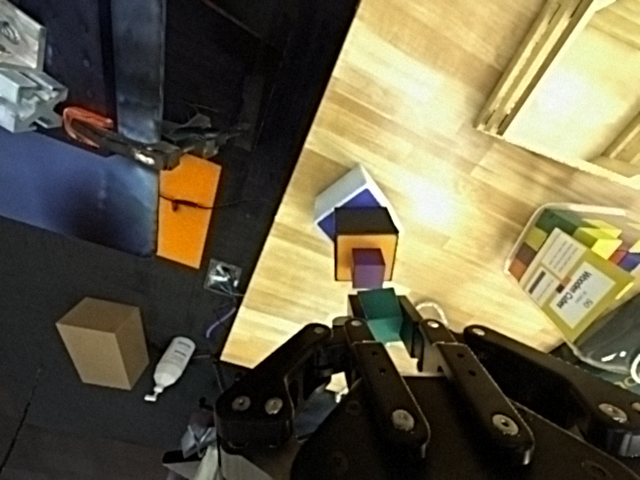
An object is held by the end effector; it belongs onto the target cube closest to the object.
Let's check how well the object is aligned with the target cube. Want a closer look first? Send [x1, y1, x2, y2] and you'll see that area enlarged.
[310, 230, 430, 350]
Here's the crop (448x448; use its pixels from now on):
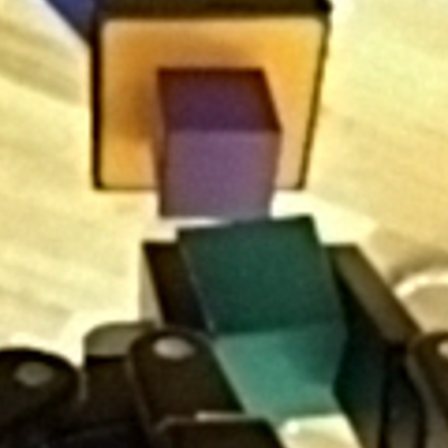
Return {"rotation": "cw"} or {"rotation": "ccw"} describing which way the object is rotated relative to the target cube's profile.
{"rotation": "ccw"}
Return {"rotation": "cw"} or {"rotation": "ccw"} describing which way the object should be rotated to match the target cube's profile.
{"rotation": "cw"}
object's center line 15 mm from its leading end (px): (260, 329)
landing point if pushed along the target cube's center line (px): (227, 170)
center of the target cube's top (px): (219, 178)
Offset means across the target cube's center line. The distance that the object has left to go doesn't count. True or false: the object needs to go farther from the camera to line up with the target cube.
True
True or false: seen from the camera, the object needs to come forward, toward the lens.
False
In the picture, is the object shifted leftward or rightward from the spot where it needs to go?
It's shifted rightward.
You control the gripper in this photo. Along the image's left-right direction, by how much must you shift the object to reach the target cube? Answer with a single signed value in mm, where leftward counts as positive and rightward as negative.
+1.9 mm
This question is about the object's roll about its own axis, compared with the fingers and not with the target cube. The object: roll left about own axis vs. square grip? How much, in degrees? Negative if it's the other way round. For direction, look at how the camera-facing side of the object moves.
10
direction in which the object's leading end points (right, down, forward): [0.03, -0.57, 0.82]
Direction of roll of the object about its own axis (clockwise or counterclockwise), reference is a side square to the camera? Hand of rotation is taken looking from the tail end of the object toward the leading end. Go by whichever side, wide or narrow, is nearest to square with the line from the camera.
clockwise
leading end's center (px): (247, 263)
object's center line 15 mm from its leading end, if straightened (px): (260, 326)
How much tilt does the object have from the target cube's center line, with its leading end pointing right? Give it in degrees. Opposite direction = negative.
1
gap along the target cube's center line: 26.9 mm
